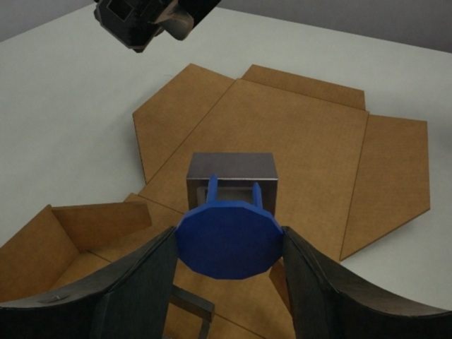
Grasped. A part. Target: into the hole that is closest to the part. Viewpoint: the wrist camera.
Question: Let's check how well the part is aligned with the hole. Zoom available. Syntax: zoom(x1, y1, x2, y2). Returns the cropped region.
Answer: zoom(120, 80, 310, 270)
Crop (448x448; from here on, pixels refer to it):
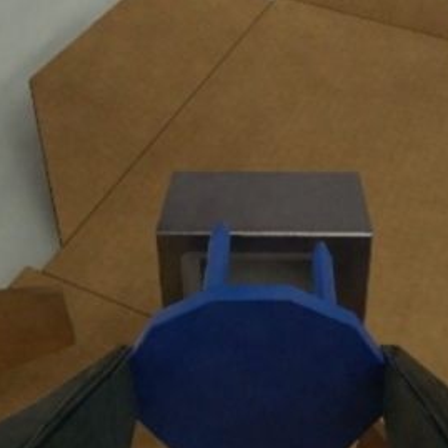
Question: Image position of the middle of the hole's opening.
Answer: (255, 312)
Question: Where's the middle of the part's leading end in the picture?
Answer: (259, 272)
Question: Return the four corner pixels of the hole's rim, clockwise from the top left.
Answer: (188, 258), (322, 259), (317, 362), (194, 360)
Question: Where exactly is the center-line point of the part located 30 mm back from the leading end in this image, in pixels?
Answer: (256, 364)
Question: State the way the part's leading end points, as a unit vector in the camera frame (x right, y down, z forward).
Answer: [0.03, -0.58, 0.81]
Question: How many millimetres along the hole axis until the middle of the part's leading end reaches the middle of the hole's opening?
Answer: 2.6 mm
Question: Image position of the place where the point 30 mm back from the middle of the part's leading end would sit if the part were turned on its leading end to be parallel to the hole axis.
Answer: (256, 353)
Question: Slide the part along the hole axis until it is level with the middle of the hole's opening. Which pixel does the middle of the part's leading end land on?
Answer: (259, 266)
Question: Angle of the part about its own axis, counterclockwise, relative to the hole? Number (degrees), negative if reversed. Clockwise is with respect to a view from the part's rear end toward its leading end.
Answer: -14
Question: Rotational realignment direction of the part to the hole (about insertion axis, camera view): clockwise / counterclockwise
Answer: counterclockwise
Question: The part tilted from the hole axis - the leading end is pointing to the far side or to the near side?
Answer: Near side
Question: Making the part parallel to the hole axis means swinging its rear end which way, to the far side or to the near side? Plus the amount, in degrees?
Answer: Near side, 6 degrees
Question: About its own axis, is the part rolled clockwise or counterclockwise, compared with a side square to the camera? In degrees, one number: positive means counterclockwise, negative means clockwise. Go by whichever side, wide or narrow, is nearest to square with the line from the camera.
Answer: -12
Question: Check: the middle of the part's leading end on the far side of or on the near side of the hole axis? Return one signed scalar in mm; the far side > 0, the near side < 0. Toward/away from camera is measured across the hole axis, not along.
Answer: -14.4
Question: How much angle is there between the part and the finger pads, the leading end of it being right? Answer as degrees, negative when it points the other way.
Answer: 0
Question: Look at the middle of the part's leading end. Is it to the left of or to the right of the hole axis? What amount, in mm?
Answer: Right, 0.6 mm
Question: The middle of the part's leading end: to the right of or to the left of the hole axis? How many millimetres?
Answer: Right, 0.6 mm
